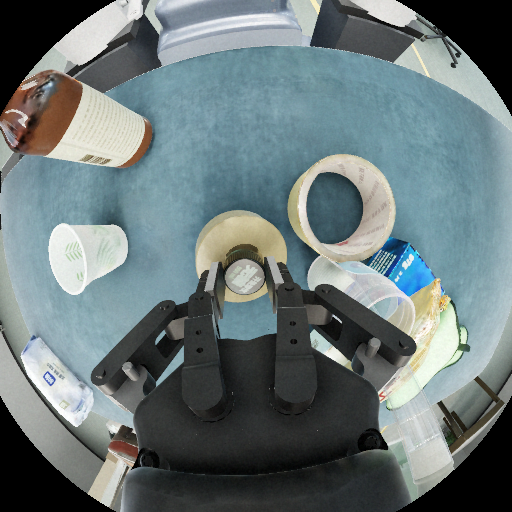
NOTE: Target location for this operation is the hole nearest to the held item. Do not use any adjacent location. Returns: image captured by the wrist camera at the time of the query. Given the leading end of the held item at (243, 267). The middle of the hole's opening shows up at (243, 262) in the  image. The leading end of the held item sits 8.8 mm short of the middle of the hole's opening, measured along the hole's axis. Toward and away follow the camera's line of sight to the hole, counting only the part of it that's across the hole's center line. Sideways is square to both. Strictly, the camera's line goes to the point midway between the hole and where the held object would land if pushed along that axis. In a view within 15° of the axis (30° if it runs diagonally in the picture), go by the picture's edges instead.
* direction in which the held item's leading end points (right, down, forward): [-0.08, -0.41, 0.91]
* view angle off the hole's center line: 26.9°
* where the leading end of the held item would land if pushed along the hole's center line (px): (241, 262)
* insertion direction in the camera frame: [-0.28, -0.36, 0.89]
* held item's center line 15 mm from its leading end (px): (244, 277)

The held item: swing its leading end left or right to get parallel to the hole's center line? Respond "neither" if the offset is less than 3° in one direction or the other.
left

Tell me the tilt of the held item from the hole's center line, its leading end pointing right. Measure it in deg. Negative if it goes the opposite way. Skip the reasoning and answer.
11.9
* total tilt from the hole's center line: 12.4°
